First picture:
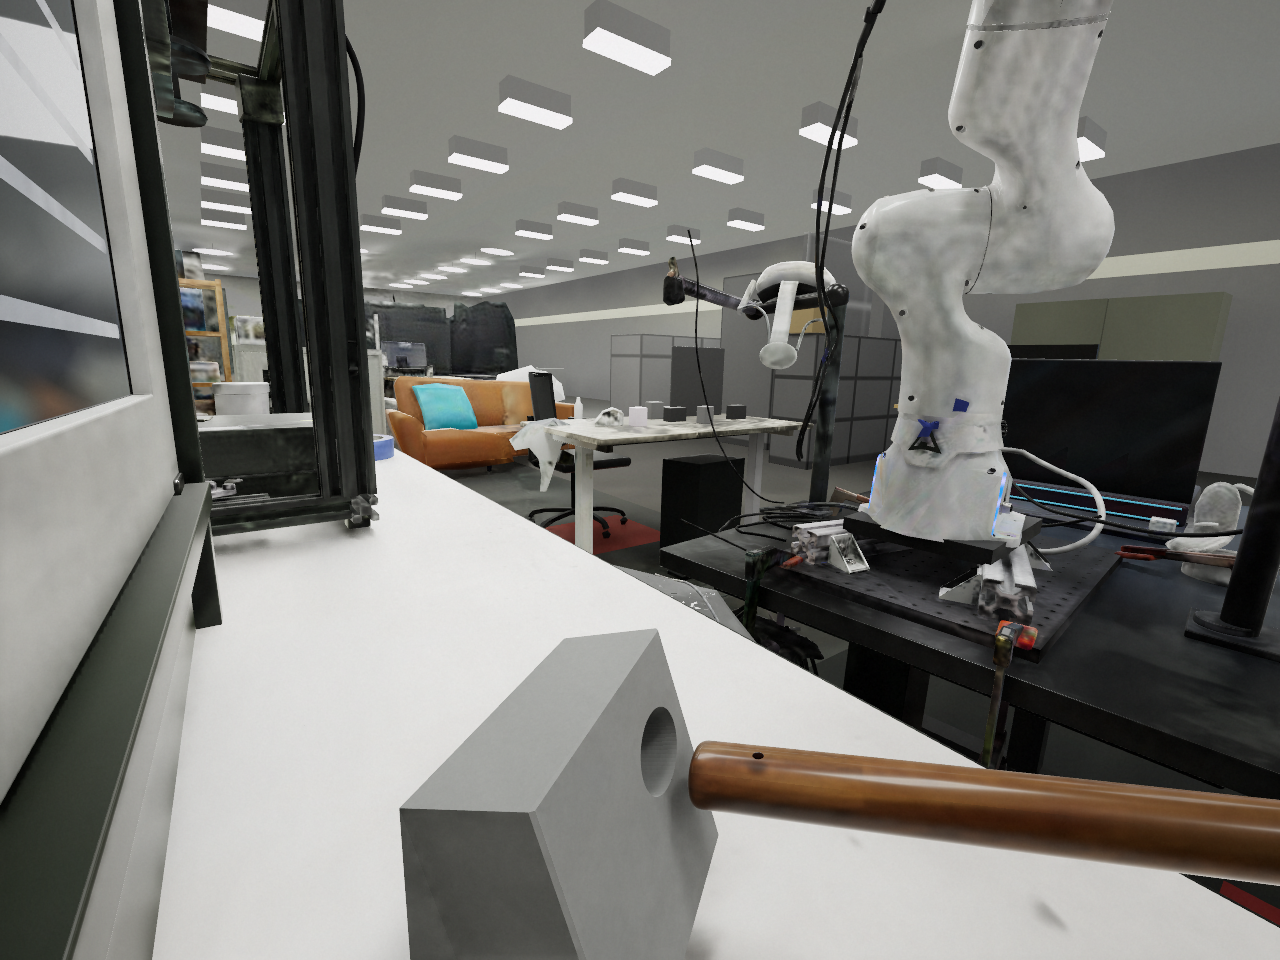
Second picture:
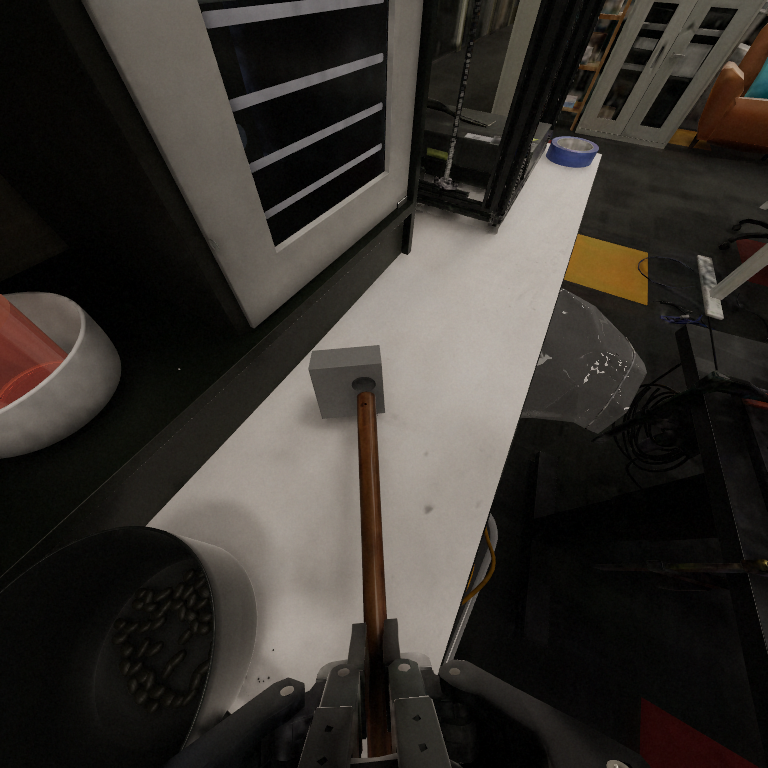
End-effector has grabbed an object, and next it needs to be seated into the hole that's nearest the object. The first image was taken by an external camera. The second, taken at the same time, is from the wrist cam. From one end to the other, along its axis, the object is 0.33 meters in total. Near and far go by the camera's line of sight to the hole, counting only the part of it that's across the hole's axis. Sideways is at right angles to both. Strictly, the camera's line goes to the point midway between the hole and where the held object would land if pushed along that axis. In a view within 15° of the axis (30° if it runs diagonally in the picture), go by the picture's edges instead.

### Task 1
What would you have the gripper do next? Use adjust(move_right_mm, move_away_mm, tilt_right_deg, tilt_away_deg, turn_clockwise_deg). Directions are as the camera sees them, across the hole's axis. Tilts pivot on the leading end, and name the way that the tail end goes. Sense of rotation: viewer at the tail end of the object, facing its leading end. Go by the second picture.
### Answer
adjust(-1.7, -6.8, 0, -7, 0)
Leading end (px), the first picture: (694, 772)
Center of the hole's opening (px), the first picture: (659, 749)
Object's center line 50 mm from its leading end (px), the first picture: (937, 802)
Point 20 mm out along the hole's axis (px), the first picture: (743, 748)
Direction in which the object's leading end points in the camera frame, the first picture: [-0.92, 0.08, 0.38]
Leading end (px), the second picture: (365, 394)
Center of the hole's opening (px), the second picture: (363, 384)
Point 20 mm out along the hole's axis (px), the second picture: (364, 400)
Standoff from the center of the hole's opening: 6 mm
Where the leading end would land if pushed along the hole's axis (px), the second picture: (365, 390)
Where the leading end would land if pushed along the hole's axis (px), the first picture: (669, 772)

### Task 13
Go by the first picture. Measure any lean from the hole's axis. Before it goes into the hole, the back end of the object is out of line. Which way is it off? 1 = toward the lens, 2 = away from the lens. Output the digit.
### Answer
2

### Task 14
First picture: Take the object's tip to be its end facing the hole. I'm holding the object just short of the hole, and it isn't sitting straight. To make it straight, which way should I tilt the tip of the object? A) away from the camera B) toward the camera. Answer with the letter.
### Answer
A

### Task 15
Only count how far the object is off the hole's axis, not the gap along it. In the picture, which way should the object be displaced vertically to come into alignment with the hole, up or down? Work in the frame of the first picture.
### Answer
Up
